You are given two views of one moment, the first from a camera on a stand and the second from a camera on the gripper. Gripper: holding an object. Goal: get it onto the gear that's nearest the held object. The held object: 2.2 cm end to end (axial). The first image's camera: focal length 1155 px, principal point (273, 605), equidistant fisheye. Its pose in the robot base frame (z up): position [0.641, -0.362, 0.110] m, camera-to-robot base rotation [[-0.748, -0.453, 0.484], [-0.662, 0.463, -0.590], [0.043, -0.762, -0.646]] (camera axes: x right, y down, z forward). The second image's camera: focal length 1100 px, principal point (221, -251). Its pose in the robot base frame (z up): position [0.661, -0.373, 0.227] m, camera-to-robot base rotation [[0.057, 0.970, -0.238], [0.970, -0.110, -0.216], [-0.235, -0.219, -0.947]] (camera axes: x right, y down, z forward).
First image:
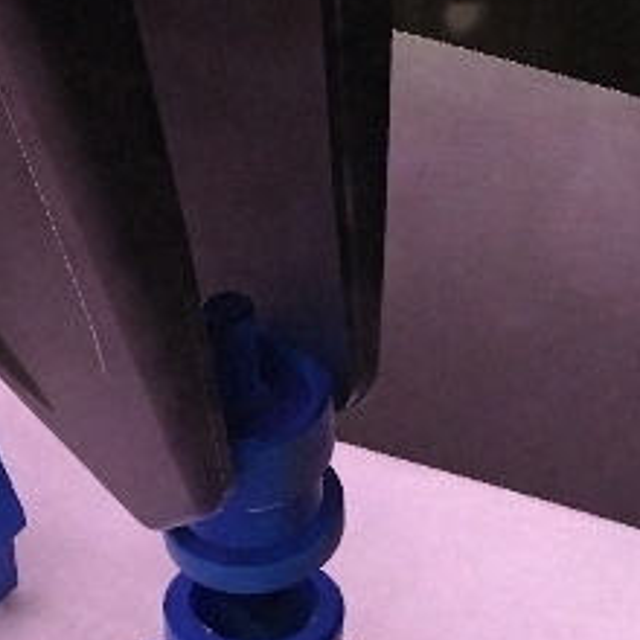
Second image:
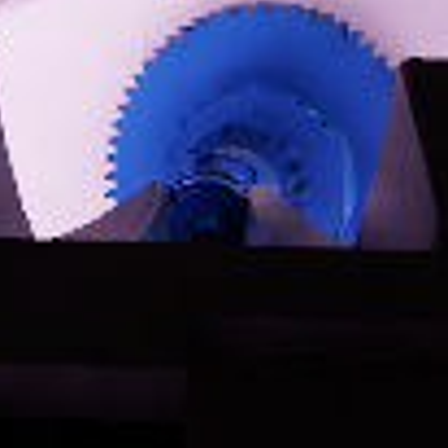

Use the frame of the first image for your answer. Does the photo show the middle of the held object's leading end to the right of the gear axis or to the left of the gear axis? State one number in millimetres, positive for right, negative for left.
-0.3

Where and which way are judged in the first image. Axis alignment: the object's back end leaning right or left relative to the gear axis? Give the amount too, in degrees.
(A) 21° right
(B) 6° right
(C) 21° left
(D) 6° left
D

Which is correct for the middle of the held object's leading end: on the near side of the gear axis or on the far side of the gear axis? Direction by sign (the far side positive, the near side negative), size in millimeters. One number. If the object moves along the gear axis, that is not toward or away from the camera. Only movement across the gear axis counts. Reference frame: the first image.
0.4

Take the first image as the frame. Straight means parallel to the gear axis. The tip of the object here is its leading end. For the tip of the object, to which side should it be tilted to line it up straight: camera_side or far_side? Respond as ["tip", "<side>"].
["tip", "camera_side"]

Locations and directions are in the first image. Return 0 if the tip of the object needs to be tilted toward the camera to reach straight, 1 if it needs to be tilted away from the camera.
0
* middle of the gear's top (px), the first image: (254, 598)
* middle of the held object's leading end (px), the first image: (254, 526)
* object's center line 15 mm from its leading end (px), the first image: (236, 385)
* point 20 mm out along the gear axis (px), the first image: (263, 389)
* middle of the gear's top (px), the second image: (221, 207)
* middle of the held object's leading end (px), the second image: (209, 218)
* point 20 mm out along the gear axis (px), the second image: (187, 231)
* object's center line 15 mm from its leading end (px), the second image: (207, 231)
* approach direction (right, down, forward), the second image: [0.24, 0.22, 0.95]
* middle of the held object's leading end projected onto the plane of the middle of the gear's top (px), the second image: (220, 210)
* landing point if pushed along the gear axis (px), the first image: (251, 595)

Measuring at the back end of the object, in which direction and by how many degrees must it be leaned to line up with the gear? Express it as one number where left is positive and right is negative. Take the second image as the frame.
+13°
